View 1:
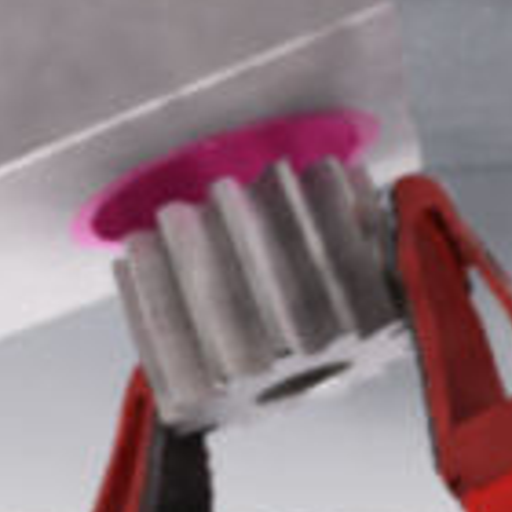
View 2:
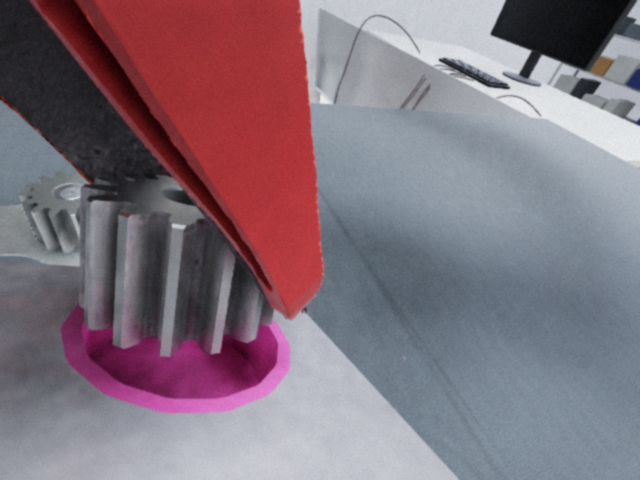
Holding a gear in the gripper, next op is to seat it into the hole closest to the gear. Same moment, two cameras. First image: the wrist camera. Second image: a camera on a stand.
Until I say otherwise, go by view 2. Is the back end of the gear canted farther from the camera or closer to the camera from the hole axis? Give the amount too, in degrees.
1° closer

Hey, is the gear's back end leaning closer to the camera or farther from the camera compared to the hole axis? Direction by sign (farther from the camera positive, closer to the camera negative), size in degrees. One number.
-1

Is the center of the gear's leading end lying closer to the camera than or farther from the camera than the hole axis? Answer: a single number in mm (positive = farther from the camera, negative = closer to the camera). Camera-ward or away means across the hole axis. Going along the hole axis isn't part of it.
-0.5

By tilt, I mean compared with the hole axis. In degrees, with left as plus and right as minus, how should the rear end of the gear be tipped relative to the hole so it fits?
-8°
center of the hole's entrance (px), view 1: [227, 187]
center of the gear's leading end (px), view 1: [244, 229]
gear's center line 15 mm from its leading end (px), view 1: [278, 317]
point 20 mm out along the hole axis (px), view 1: [271, 304]
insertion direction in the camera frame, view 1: [-0.36, -0.87, 0.33]
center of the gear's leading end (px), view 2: [187, 300]
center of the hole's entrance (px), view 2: [191, 330]
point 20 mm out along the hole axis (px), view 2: [213, 258]
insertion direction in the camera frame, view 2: [-0.34, 0.91, 0.23]
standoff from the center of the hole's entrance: 8.1 mm
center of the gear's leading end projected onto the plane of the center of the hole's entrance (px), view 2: [179, 329]
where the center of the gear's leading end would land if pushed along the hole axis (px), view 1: [226, 181]
